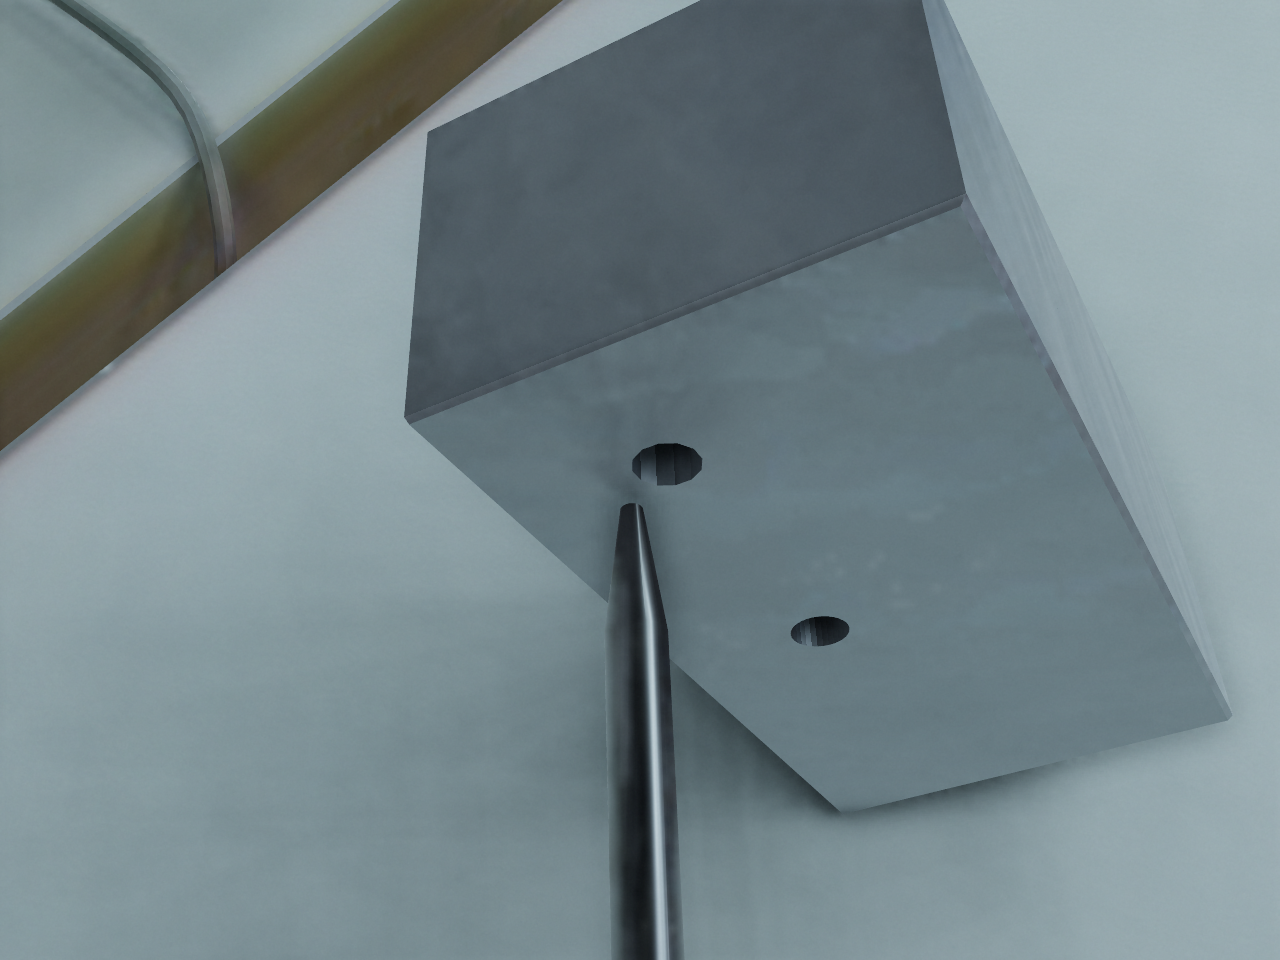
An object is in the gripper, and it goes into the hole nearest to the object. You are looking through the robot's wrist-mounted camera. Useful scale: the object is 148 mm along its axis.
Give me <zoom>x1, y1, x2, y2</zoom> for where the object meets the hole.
<zoom>410, 350, 950, 890</zoom>
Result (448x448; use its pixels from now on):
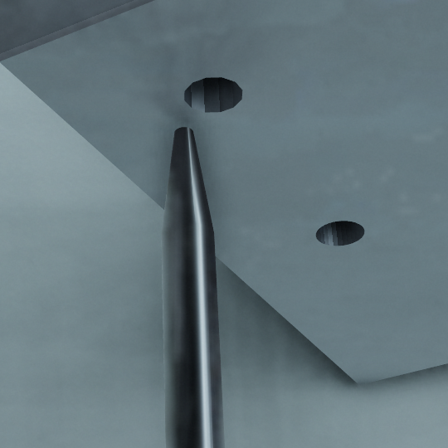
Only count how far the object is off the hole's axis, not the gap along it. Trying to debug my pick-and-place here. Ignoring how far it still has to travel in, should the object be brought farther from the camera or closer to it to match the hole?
Closer
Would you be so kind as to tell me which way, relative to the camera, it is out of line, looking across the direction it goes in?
Away from the camera
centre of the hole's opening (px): (213, 95)
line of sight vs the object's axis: 55°
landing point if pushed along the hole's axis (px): (183, 120)
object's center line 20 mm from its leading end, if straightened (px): (190, 327)
